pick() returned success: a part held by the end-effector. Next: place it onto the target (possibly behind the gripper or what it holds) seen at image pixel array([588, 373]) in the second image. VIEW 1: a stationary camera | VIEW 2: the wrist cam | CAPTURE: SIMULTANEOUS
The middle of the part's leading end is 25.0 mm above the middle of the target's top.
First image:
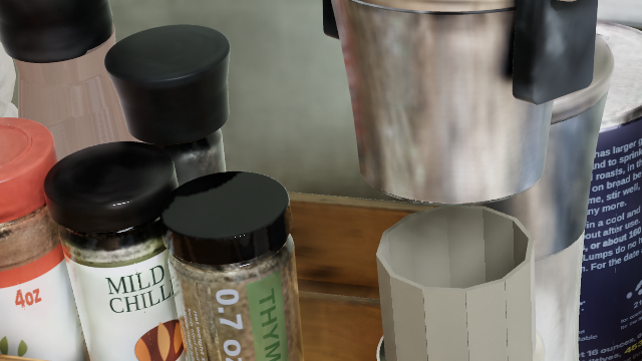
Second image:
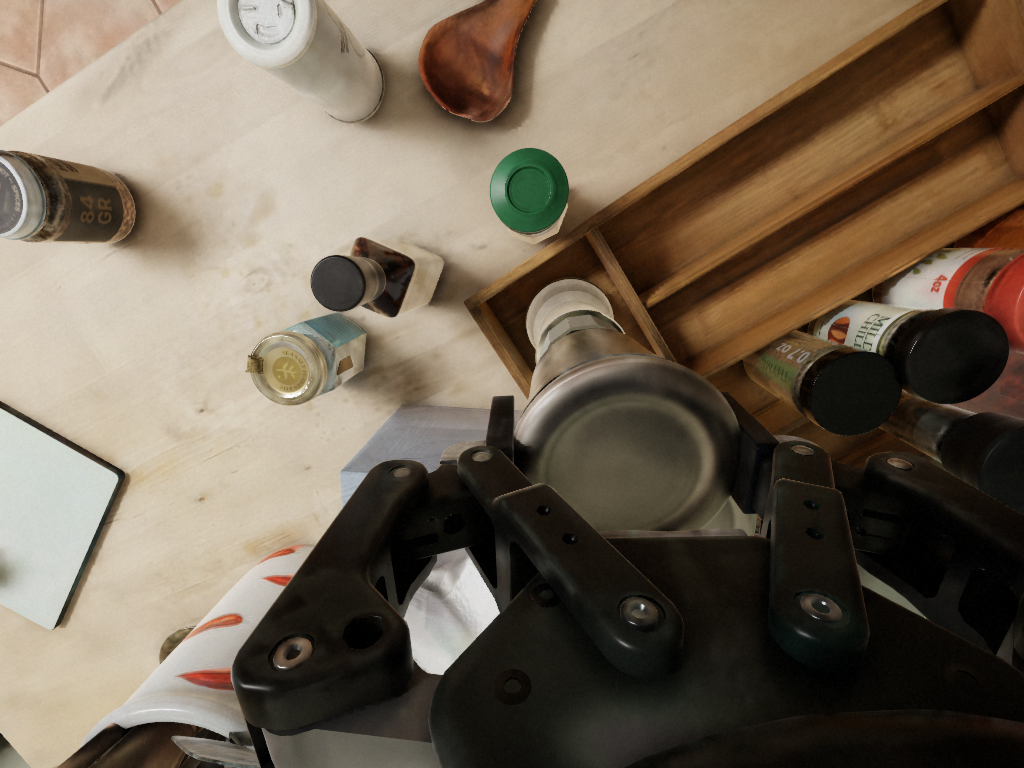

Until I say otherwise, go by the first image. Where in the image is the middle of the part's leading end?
[451, 167]
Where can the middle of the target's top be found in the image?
[455, 246]
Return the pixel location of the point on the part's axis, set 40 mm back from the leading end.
[451, 22]
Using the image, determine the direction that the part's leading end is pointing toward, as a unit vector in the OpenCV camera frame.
[0.03, 0.92, 0.40]
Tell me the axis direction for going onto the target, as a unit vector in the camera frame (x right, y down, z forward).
[0.09, 0.86, 0.51]
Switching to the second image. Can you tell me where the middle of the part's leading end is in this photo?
[593, 387]
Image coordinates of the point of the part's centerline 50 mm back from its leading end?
[618, 451]
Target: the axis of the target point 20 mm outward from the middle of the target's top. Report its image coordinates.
[593, 384]
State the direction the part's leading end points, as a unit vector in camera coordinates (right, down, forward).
[0.00, -0.37, 0.93]
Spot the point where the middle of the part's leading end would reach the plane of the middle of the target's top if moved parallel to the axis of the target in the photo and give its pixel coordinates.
[587, 372]
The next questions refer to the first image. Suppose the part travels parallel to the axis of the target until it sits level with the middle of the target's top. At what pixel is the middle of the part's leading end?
[455, 246]
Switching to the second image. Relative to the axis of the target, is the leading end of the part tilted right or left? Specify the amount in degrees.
left, 3°
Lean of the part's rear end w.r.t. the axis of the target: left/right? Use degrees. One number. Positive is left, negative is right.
-3
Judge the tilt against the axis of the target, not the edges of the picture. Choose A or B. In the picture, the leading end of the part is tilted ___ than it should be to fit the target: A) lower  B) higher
B
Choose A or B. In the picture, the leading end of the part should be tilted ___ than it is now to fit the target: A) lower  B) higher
A
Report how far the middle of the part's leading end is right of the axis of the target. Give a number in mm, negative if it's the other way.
0
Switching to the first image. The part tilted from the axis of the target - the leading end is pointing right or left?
left
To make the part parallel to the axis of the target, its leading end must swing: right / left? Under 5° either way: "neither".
neither
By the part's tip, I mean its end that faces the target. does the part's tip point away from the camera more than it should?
no
